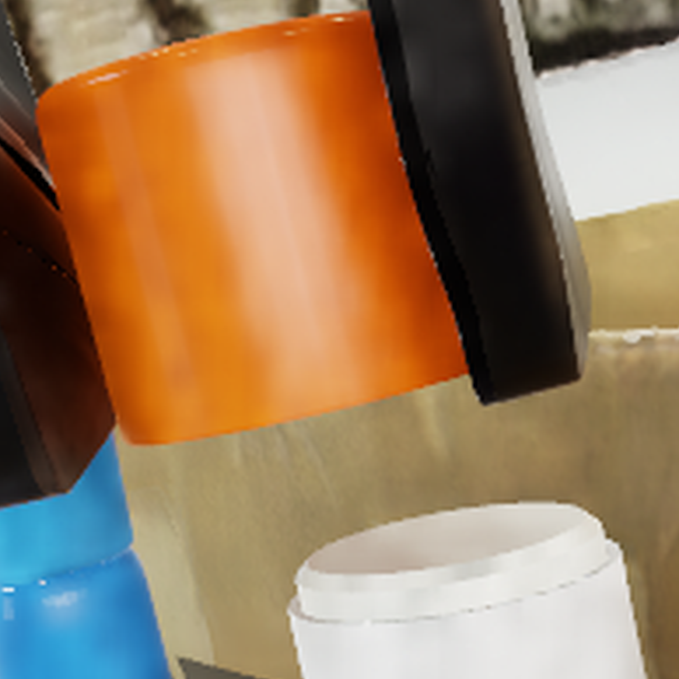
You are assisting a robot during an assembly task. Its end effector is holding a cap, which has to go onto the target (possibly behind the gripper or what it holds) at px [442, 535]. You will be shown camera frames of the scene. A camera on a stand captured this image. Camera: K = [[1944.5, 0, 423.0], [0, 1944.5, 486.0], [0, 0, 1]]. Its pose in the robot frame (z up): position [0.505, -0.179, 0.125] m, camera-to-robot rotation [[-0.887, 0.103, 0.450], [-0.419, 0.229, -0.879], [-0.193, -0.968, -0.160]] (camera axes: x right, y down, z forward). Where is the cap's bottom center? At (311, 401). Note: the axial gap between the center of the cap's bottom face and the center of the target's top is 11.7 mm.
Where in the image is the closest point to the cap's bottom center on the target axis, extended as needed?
(411, 379)
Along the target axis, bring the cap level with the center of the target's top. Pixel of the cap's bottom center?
(343, 557)
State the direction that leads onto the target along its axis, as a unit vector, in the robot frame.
[0.00, 0.00, -1.00]
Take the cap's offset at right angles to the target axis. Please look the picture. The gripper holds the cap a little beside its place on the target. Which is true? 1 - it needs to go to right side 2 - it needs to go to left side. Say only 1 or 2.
1
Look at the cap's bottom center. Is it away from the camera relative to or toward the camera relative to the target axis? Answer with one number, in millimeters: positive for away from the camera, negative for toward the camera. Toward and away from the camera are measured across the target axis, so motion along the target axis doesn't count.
-1
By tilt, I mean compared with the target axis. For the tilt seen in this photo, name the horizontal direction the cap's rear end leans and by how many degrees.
Left, 1.5°
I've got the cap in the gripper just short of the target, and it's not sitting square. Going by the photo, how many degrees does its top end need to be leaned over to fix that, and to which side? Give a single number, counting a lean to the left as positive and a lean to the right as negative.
-1.5°
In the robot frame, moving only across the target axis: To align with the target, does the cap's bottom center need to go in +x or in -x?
-x
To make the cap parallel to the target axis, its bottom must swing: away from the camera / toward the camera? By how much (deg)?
away, 2.0°
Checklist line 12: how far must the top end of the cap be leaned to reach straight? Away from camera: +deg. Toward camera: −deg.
-2.0°
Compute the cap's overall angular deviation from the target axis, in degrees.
2.5°
